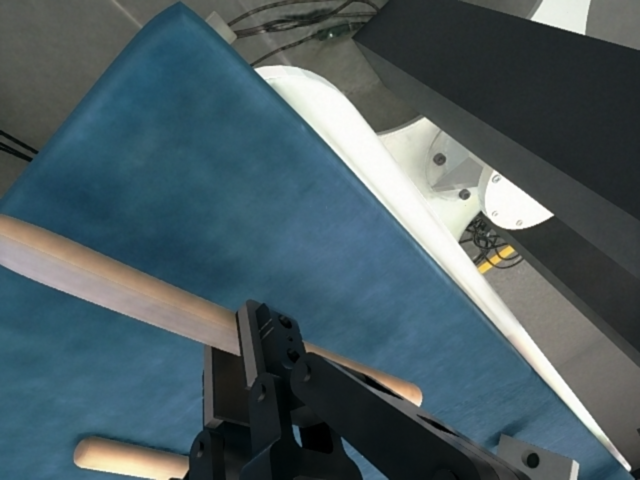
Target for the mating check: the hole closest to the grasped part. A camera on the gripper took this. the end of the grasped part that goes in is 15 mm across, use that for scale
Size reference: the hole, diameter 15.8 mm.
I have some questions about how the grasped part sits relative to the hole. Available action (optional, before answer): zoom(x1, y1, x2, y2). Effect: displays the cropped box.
zoom(360, 290, 550, 480)
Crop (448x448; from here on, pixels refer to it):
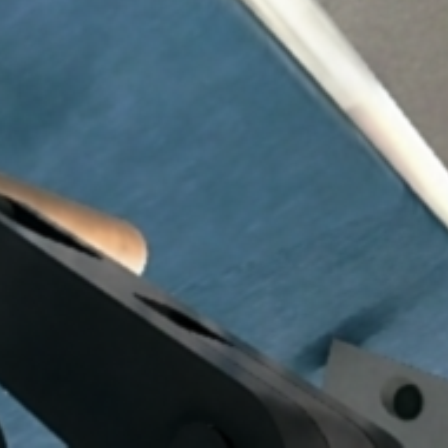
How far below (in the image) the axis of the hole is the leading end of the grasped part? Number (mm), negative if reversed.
+4
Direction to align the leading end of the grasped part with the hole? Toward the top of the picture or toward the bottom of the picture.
Up
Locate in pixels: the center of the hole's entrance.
[401, 398]
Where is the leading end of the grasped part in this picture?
[127, 256]
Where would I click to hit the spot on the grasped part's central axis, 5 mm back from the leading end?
[115, 251]
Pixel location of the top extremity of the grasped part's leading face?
[124, 229]
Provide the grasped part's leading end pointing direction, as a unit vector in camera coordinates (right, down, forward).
[0.70, 0.44, 0.56]
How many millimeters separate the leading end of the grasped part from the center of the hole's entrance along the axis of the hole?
Can't tell exactly when looking along the axis: roughly 220 to 268 mm. A look from the side would settle it.
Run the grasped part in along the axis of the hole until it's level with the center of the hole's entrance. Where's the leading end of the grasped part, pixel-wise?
[397, 410]
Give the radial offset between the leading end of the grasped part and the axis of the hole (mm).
5
